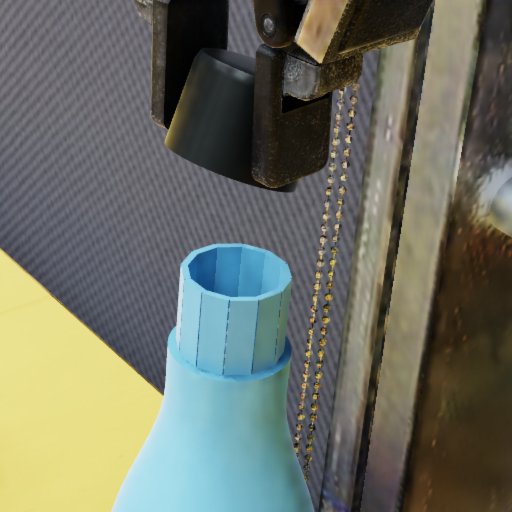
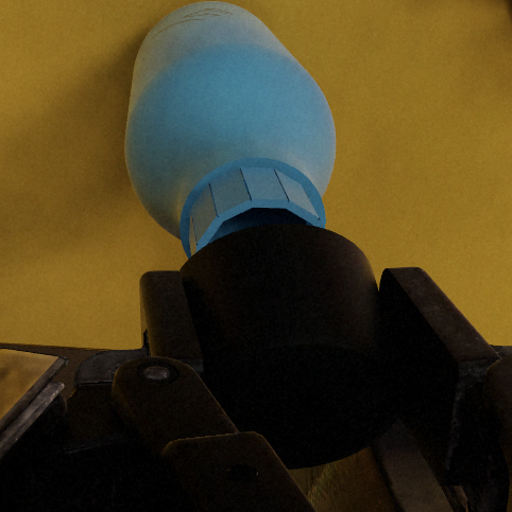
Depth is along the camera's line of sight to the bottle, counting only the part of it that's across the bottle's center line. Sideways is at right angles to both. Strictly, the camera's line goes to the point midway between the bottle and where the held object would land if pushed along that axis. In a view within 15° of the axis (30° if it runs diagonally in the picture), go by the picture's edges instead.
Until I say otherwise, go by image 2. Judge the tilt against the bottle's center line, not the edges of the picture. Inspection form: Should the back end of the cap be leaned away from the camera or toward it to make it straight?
The back end should be leaned 22.8° toward the camera.
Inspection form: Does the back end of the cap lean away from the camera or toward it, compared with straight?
The back end leans 22.8° away from the camera.
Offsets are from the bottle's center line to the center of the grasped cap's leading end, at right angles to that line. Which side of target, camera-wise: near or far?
Near.
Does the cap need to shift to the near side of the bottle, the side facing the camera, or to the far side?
far
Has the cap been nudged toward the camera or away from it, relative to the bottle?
Toward it
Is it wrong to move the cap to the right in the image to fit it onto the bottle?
No
